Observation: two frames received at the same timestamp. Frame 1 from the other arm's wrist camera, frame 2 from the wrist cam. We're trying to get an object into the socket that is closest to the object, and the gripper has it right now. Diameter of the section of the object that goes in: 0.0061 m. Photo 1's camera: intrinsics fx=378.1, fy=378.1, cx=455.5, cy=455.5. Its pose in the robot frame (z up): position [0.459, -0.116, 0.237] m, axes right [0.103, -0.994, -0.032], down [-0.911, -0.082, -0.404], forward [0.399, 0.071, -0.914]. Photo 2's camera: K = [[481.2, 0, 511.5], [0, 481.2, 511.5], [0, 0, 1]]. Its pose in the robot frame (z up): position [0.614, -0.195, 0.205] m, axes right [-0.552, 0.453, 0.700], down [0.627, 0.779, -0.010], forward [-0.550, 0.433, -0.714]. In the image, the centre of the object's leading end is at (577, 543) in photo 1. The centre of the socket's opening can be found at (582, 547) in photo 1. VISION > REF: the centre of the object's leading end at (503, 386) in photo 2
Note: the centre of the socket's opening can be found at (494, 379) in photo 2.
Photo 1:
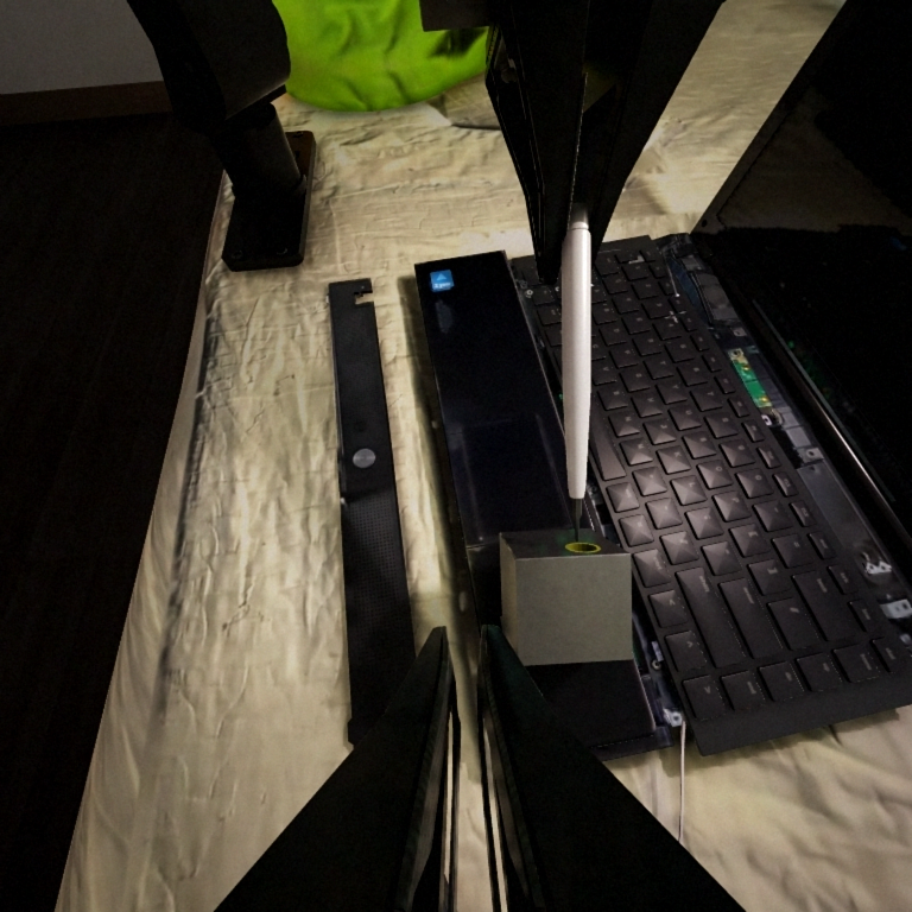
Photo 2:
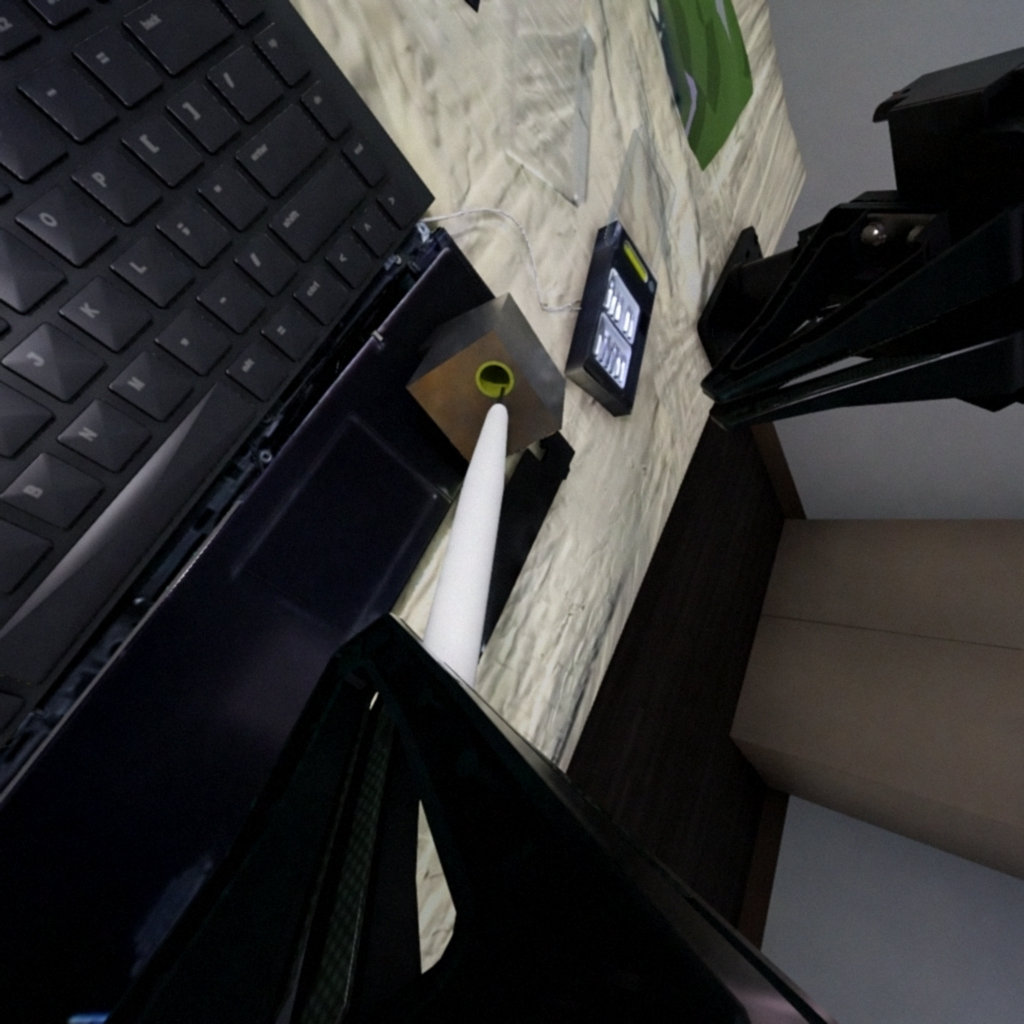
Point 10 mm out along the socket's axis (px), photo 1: (582, 523)
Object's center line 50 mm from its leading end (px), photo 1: (576, 419)
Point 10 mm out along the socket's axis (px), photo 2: (490, 392)
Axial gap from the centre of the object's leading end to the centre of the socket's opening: 0.26 cm
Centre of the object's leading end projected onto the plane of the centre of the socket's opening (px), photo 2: (504, 383)
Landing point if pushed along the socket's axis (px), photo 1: (577, 549)
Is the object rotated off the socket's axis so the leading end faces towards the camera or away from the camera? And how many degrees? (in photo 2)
Away, 3°
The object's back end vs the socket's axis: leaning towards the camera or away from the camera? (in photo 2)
Towards
